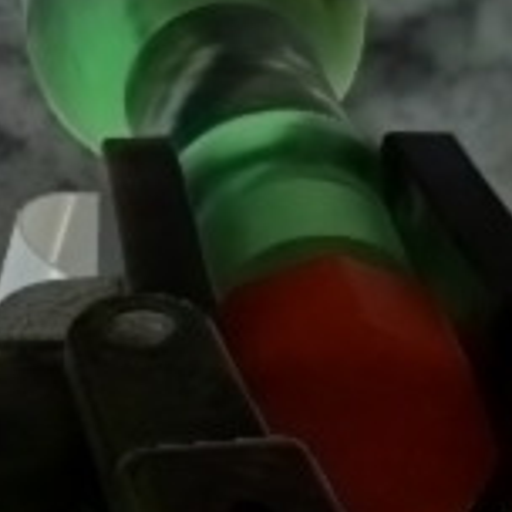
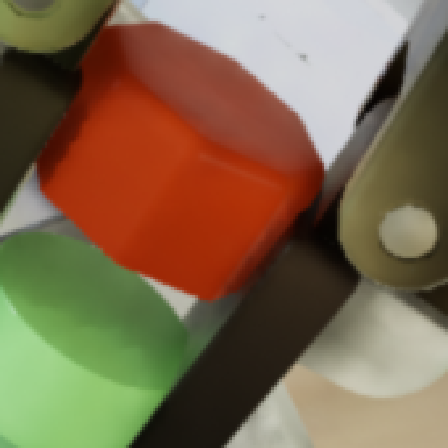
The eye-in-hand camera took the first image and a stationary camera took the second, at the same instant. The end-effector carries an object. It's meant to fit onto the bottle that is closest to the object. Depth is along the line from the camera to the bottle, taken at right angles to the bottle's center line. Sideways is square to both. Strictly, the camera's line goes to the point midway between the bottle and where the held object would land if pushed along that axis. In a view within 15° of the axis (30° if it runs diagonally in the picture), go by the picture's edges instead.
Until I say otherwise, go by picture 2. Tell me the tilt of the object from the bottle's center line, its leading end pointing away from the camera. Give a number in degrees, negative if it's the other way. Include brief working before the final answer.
Leading end at (142, 210)
10 mm back along its center line: (199, 126)
If it were straight, that would be at (199, 126)
The difference has a component of 0.3 px farther from the camera
At about 4.08 px/mm, that's 0.3 / 4.08 = 0.1 mm
Its tail end leans asin(0.1 / 10) = 1° that way, so its leading end points closer to the camera
=> -1
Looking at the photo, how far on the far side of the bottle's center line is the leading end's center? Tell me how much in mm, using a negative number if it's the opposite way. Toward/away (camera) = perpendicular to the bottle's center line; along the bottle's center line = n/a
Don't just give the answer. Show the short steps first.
Picture 2: leading end at (142, 210), bottle at (97, 307)
Picture 1: leading end at (323, 377), bottle at (315, 337)
Let g be the gap along the axis, d the offset away from picture 2's camera, and s the offset to the right in picture 2
s ≈ -1.6 mm
In picture 2 it looks 9.7 mm out along the axis: 0.88 g + 0.48 d = 9.7
In picture 1 it looks 3.5 mm out along the axis: 0.55 g - 0.75 d + 0.37 s = 3.5
Solving: g = 10.0 mm, d = 1.9 mm
=> 1.9
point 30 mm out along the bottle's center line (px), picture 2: (272, 53)
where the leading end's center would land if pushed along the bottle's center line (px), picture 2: (88, 289)
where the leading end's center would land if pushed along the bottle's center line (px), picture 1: (301, 319)
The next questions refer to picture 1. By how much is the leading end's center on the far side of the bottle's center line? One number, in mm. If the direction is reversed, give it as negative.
-2.4
